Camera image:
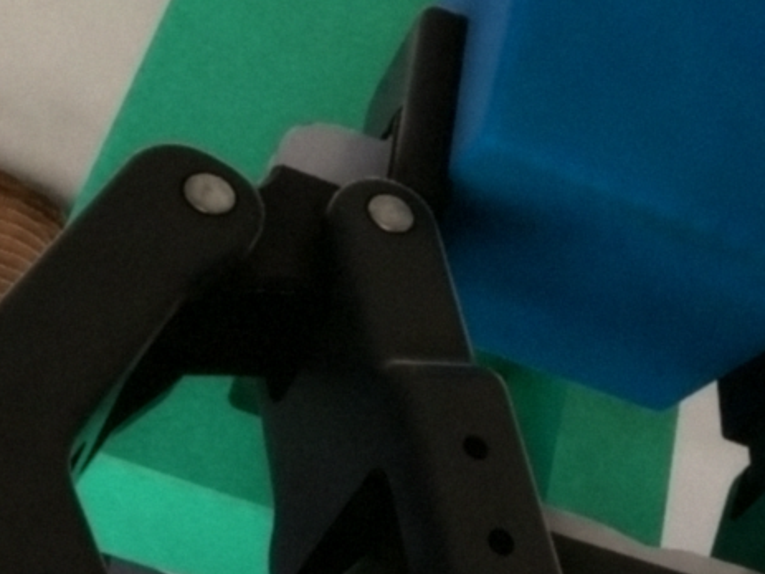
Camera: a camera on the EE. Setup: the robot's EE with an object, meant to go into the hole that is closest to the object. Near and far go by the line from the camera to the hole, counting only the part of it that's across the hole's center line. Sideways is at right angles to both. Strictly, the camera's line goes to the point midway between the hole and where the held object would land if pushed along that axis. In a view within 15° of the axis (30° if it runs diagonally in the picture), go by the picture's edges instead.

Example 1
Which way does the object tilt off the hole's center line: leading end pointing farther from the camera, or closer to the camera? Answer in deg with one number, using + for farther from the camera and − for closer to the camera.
1
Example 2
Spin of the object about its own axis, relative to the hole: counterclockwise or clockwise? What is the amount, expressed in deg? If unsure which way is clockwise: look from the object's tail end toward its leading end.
Counterclockwise, 1°
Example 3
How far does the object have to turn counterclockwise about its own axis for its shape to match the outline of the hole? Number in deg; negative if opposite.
-1
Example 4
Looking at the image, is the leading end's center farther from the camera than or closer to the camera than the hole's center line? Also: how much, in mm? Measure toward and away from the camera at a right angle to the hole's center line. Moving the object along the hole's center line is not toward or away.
Farther, 5.8 mm
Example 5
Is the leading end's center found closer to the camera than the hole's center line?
No
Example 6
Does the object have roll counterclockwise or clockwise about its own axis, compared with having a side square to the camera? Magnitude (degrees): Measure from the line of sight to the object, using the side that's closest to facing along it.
Counterclockwise, 30°
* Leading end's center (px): (537, 210)
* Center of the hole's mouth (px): (430, 309)
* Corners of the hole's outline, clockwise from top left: (325, 118), (596, 232), (542, 515), (224, 404)
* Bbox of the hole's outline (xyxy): [224, 118, 596, 515]
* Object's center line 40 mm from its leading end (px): (670, 84)
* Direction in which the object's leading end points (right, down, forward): [-0.46, 0.47, 0.76]
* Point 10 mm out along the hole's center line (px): (453, 287)
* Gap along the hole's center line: 32.3 mm
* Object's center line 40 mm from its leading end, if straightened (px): (674, 83)
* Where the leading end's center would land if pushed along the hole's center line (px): (453, 289)
